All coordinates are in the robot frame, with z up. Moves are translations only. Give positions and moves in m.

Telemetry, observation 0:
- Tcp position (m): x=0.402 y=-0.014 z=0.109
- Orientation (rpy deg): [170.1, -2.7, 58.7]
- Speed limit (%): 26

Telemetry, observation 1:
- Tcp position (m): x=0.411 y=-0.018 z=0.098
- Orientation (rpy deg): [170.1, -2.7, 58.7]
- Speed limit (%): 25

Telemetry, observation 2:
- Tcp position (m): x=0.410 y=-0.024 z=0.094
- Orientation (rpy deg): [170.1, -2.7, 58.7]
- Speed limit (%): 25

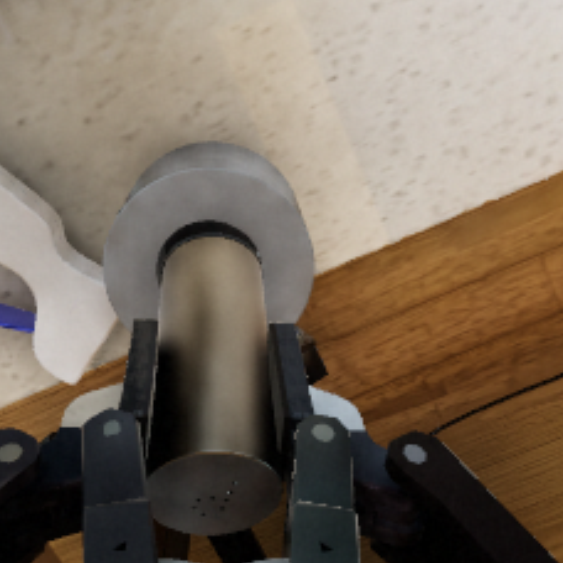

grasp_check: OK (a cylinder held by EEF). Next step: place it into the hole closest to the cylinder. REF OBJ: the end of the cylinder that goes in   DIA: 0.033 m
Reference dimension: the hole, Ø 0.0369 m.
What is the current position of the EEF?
x=0.410 y=-0.024 z=0.094
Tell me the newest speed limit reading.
25%
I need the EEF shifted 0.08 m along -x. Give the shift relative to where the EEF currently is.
x=-0.080 y=0.000 z=0.000
